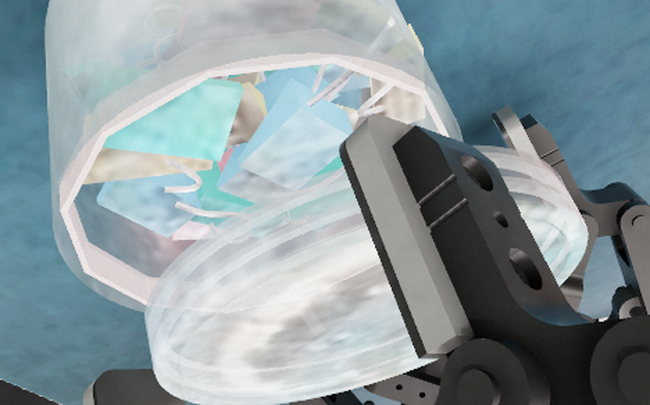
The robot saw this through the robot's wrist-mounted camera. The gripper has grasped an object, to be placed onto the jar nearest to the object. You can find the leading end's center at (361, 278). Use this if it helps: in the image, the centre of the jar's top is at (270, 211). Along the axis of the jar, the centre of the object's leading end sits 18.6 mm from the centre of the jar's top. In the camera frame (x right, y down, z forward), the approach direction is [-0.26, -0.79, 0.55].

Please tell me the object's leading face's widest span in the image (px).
440
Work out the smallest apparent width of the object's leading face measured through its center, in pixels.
175
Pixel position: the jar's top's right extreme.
(454, 155)
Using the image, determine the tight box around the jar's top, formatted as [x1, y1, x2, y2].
[64, 59, 452, 311]
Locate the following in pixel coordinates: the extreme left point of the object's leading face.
(158, 344)
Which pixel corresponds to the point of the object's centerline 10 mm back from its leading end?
(374, 316)
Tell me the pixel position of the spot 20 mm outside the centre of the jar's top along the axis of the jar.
(288, 281)
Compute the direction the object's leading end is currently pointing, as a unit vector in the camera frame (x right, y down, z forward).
[-0.29, -0.84, 0.46]
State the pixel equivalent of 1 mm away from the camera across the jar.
2.5
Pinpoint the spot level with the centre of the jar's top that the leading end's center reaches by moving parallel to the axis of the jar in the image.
(340, 217)
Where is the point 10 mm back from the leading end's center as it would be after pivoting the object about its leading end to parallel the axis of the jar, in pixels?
(373, 314)
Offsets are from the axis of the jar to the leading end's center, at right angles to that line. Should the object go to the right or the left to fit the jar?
It should go to the left.
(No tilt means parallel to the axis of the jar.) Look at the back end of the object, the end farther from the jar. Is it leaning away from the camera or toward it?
Away
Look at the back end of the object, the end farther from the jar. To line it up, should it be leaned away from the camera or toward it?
Toward it
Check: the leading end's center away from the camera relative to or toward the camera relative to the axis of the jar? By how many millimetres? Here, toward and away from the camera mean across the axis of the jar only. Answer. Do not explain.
11 mm away
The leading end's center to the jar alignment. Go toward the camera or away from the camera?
Toward
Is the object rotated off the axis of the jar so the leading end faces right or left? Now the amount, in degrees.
1° left
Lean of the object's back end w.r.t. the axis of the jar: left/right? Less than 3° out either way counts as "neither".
neither
